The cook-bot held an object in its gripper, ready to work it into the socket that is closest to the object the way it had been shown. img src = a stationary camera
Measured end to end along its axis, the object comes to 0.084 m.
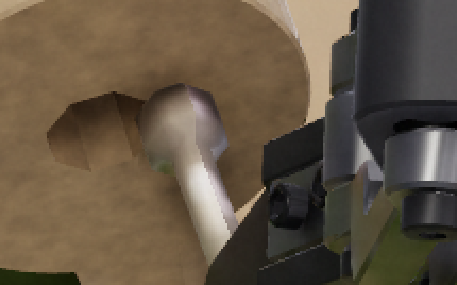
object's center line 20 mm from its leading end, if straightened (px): [210, 224]
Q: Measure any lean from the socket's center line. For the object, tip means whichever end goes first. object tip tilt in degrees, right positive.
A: -2
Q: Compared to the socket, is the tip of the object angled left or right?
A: Left.
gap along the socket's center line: 1 mm
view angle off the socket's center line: 49°
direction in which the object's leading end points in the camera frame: [-0.21, -0.64, 0.74]
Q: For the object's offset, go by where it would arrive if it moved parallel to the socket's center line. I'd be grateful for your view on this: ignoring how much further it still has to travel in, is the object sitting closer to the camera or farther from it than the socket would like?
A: closer
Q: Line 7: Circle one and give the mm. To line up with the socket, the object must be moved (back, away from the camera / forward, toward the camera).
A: Back, away from the camera, 1 mm
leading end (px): [173, 109]
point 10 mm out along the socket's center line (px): [119, 189]
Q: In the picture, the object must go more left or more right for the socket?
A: More left
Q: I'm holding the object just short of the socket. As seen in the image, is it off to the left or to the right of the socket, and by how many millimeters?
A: To the right, 10 mm
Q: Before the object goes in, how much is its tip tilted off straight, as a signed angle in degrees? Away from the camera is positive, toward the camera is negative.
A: +4°
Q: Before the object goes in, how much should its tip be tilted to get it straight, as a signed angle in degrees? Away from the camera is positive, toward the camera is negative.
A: -4°
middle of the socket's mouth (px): [102, 132]
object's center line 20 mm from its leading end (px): [213, 217]
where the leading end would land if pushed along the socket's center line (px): [171, 104]
